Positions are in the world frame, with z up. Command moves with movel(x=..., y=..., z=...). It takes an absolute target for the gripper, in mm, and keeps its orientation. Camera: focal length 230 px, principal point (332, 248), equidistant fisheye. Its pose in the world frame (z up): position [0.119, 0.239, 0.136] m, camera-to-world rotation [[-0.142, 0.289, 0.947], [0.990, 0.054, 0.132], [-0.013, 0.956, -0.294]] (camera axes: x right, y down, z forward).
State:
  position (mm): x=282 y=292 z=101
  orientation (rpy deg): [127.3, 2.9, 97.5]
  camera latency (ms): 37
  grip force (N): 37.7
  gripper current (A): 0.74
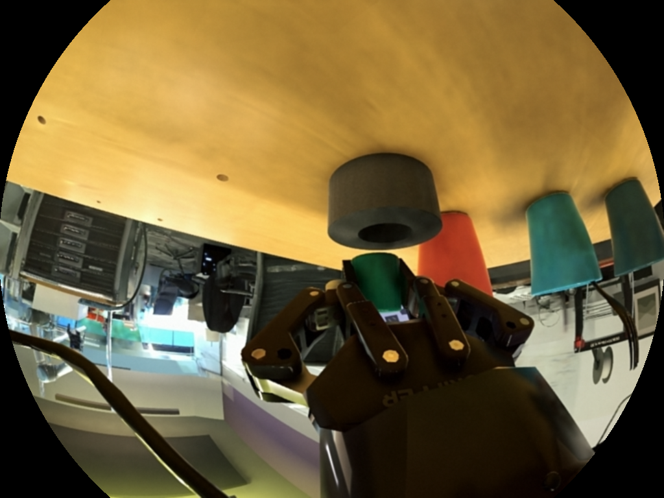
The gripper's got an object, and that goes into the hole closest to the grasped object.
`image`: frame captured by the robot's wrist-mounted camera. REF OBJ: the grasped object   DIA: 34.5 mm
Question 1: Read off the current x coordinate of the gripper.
282
